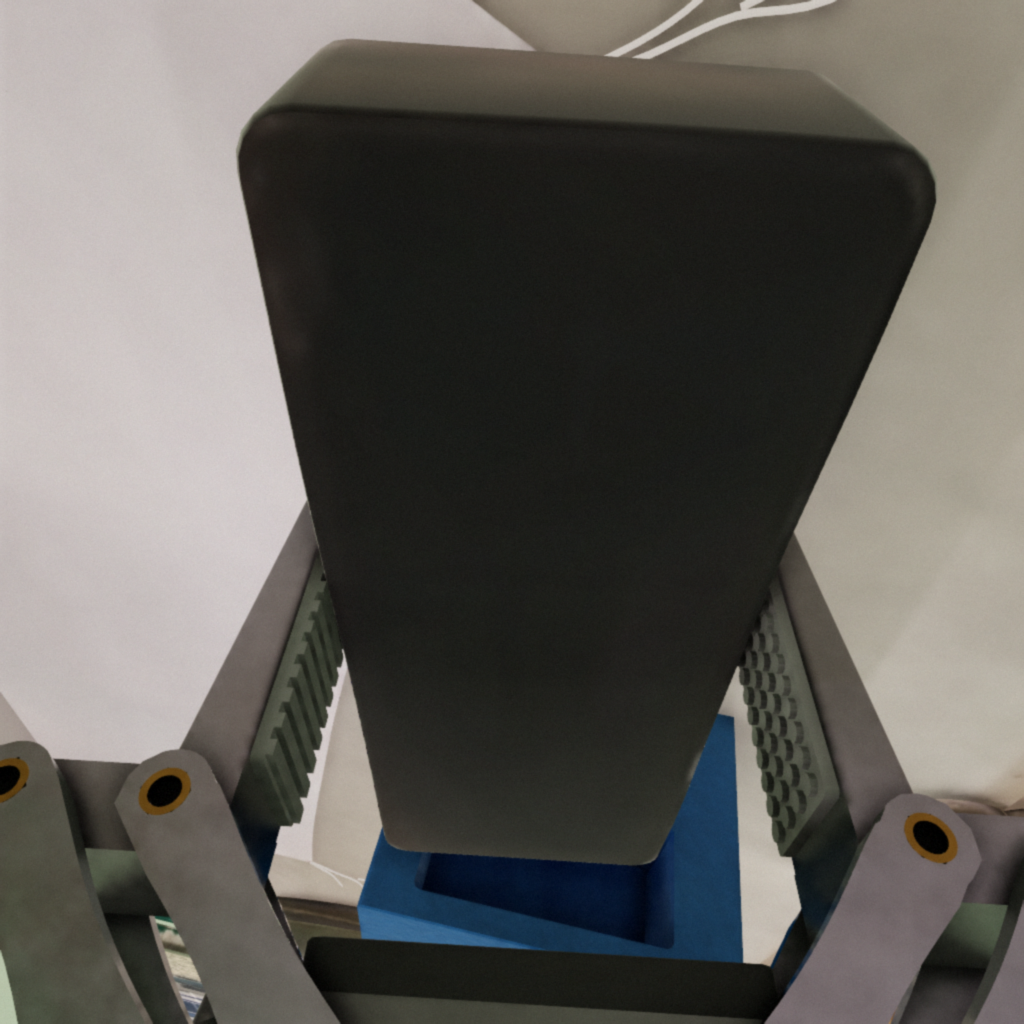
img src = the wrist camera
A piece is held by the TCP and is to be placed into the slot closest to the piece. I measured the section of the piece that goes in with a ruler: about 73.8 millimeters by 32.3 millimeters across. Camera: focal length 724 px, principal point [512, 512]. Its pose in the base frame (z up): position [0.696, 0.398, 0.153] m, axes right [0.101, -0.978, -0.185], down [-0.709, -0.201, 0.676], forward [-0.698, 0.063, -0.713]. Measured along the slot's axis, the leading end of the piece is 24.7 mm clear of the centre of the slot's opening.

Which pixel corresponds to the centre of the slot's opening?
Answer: [550, 856]
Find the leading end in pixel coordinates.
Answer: [522, 803]
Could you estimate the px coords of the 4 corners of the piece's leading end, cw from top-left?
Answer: [414, 746], [635, 759], [644, 868], [397, 852]
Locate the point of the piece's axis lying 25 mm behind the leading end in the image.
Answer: [526, 761]
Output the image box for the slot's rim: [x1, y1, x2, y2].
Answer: [412, 773, 676, 950]
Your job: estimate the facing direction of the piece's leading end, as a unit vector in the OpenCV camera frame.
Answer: [-0.03, 0.73, 0.69]
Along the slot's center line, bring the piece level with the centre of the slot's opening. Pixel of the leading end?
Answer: [513, 837]
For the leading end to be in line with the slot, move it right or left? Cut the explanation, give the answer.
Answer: Right
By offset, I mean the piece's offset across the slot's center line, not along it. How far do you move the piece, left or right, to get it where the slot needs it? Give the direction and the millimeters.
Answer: 12.5 mm right
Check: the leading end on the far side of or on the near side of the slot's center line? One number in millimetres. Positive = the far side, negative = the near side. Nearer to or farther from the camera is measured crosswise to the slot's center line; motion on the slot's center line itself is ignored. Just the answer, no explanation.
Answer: +1.2
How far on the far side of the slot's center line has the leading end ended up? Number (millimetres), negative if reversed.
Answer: +1.2
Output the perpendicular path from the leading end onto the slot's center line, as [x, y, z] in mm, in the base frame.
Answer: [0.0, -12.2, 2.9]
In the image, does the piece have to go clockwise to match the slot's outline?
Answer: Yes.
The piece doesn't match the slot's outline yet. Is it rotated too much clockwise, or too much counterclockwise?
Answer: It's rotated too much counterclockwise.
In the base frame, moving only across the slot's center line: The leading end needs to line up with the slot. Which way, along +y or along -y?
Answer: -y
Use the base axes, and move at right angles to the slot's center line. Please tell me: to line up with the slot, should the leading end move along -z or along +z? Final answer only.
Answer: +z
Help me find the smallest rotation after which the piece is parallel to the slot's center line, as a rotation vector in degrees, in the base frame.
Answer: [0, 0, -4]
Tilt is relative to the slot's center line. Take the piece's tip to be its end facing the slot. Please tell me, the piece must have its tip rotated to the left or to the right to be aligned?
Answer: To the left.
